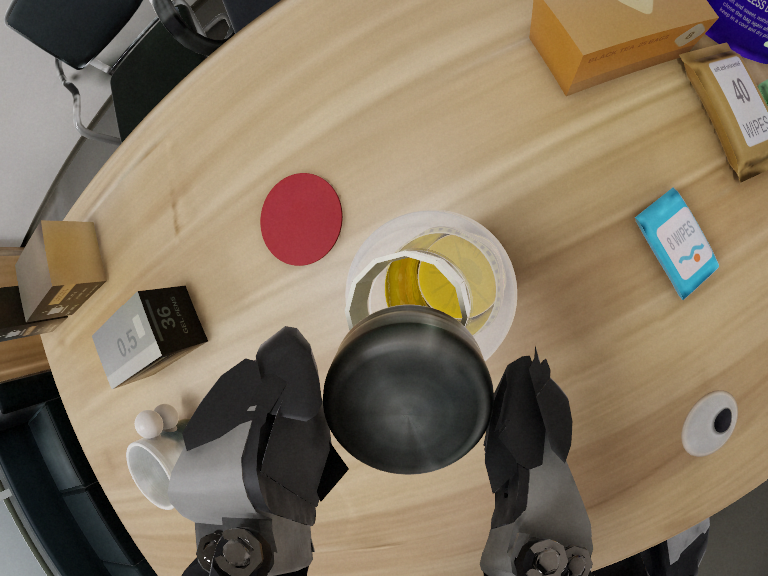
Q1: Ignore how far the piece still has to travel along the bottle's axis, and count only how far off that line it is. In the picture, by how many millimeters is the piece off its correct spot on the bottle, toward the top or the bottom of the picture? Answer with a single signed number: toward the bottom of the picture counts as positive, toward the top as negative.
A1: +16.4 mm

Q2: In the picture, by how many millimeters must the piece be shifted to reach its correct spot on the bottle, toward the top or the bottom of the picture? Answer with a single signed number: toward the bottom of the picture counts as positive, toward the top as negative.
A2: -16.4 mm

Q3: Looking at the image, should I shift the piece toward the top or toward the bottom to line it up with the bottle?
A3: Shift it toward the top of the image.

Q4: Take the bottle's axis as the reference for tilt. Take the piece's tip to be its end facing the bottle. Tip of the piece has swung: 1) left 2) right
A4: 1

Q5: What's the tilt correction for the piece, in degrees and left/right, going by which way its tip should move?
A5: 12° right

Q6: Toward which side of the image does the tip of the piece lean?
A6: Left

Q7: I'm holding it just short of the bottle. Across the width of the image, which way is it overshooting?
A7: To the right.

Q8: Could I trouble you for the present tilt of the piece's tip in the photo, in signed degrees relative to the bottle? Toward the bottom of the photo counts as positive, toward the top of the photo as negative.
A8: -8°

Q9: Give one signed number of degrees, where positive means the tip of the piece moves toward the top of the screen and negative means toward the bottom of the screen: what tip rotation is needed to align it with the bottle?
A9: -8
